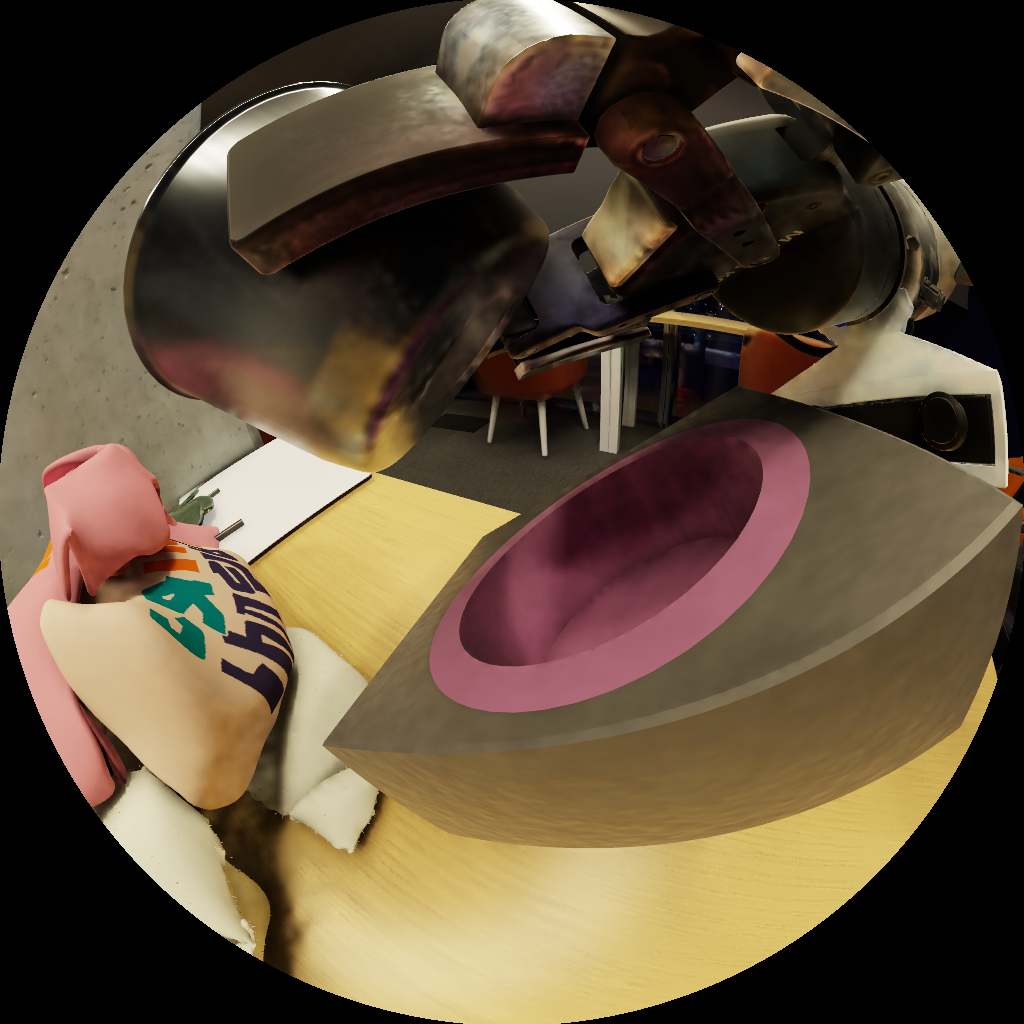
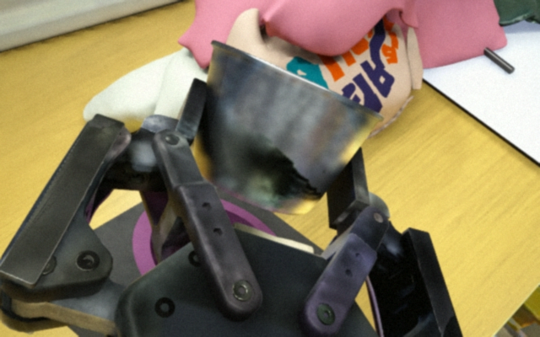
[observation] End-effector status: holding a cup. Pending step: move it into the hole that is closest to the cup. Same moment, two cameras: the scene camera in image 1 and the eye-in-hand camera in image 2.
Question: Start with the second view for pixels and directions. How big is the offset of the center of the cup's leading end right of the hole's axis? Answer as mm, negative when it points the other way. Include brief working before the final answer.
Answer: Leading end at [251, 186], hole at [220, 254]
Gap along the axis ≈ 43.7 mm
Pushed straight in, it lands at [214, 249]
Its miss has a component of 7.7 px left
Scale that way ≈ 1.98 px/mm
Offset = 7.7 / 1.98 = 3.9 mm
Final answer: -3.9

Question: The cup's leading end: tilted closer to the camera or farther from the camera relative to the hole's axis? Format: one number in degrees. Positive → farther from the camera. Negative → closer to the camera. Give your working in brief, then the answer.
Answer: If it were straight, the cup would be seen about 58° from end-on
It's seen about 76° from end-on
Its rear end leans 76 - 58 = 18° farther from the camera, so its leading end points closer to the camera
Final answer: -18

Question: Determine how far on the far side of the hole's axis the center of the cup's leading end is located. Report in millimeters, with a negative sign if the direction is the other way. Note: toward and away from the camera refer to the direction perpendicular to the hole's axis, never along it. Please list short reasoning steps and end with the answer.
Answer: The second view: leading end at [251, 186], hole at [220, 254]
The first view: leading end at [464, 354], hole at [596, 529]
Let g be the gap along the axis, d the offset away from the second view's camera, and s the offset to the right in the second view
s ≈ -3.9 mm
In the second view it looks 32.9 mm out along the axis: 0.74 g + 0.67 d + 0.01 s = 32.9
In the first view it looks -1.2 mm across the axis (right is positive): -0.99 d + 0.13 s = -1.2
Solving: g = 43.9 mm, d = 0.7 mm
Final answer: 0.7
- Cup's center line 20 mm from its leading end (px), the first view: [384, 303]
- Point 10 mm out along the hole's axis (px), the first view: [570, 490]
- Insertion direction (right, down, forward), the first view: [0.58, 0.80, 0.17]
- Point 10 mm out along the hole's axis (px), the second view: [228, 240]
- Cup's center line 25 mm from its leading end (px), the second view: [273, 136]
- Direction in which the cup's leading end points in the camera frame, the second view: [-0.40, 0.89, 0.19]
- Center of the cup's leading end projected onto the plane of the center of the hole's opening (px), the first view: [595, 538]
